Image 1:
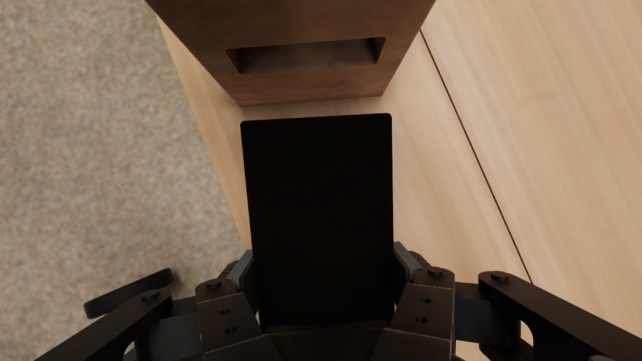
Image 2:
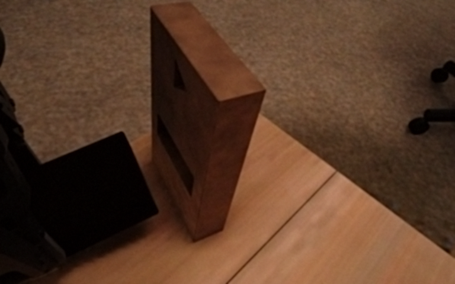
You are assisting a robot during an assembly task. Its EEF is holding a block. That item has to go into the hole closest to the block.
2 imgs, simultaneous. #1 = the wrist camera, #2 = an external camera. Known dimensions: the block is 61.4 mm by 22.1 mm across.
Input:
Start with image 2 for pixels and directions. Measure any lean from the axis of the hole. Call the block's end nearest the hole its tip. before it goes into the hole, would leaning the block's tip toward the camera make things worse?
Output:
yes
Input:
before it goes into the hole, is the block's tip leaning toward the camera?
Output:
yes
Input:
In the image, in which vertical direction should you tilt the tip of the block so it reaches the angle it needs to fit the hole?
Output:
Down
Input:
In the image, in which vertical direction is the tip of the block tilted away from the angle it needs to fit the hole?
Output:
Up
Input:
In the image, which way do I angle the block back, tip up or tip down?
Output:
Tip down
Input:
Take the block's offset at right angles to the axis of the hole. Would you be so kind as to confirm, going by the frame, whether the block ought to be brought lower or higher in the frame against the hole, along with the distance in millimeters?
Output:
Higher, 4 mm
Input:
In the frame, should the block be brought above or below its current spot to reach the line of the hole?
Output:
Above
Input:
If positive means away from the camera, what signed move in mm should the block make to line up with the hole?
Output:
-3 mm
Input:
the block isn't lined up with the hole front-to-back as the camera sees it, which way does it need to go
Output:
forward, toward the camera
